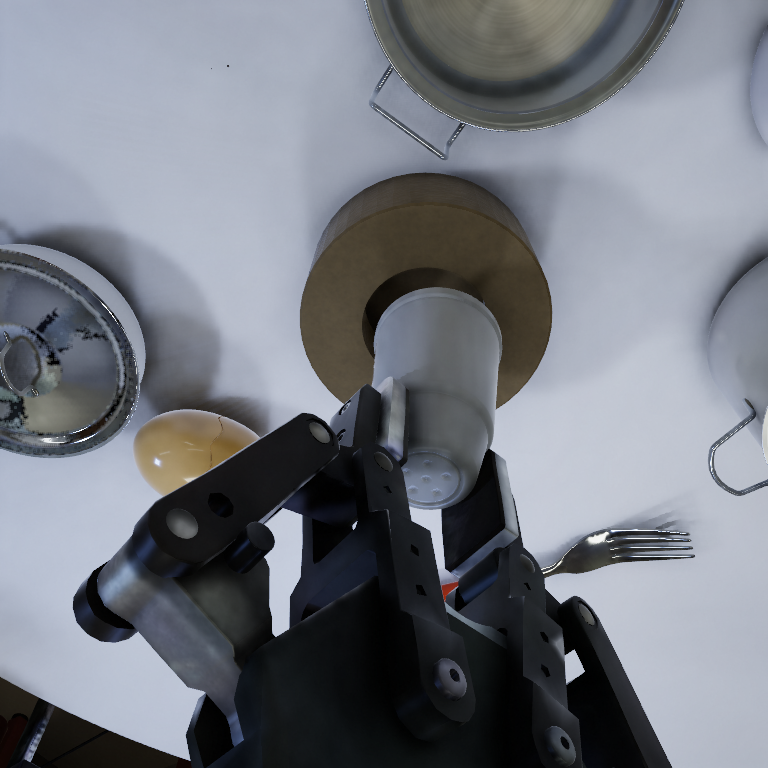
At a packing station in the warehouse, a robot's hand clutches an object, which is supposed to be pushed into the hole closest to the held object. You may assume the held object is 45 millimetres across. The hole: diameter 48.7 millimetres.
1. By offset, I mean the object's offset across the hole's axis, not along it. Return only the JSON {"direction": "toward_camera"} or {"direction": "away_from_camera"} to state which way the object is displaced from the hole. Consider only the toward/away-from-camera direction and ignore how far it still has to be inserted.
{"direction": "toward_camera"}

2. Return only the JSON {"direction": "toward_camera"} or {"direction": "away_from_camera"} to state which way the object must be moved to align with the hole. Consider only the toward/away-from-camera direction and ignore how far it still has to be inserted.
{"direction": "away_from_camera"}

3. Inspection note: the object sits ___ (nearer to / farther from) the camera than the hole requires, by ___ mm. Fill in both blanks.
Nearer to, 3.7 mm

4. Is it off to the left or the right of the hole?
right

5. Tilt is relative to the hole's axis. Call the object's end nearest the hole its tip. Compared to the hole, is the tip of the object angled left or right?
Right.

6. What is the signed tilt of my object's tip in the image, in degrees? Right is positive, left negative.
6°

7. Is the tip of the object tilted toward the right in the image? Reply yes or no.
yes

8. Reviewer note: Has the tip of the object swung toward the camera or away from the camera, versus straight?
The tip has swung 5° toward the camera.
